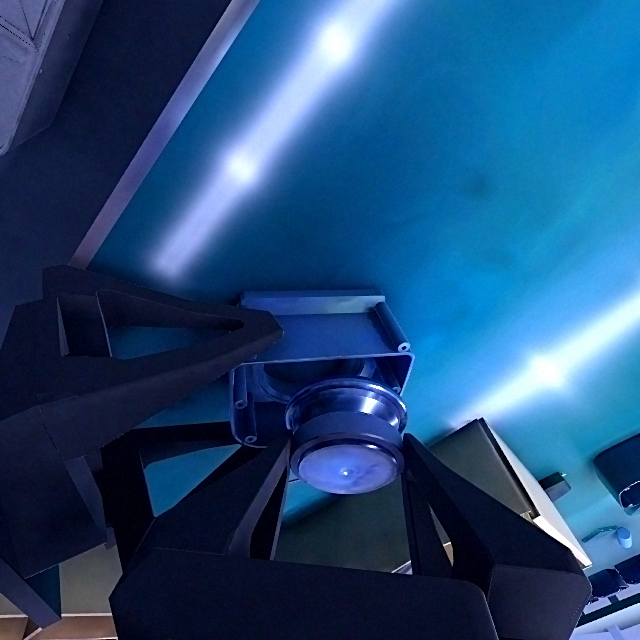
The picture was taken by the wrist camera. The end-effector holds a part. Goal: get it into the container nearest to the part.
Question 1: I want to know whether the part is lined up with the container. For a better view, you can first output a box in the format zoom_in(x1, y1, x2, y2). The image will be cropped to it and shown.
zoom_in(170, 230, 500, 560)
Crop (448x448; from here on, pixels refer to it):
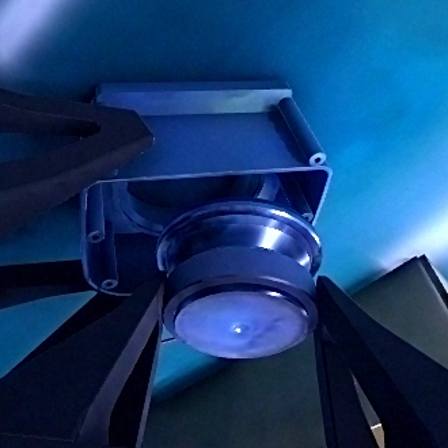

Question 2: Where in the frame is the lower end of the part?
[237, 250]

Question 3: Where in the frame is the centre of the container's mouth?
[204, 237]

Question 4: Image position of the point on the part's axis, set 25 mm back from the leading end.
[240, 324]

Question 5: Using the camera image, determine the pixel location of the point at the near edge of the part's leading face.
[224, 197]

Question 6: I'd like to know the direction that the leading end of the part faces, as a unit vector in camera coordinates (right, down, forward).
[0.02, -0.64, 0.77]

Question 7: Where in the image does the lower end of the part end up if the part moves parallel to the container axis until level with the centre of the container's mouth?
[231, 232]

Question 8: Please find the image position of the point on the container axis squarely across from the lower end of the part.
[209, 256]

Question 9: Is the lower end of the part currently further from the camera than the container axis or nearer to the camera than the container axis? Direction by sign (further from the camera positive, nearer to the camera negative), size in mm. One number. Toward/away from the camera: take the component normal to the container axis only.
2

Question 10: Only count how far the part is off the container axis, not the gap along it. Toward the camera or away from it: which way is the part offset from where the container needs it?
Away

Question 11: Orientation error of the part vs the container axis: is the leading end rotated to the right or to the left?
Right

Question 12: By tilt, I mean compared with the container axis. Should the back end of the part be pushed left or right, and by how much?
Right, 13°
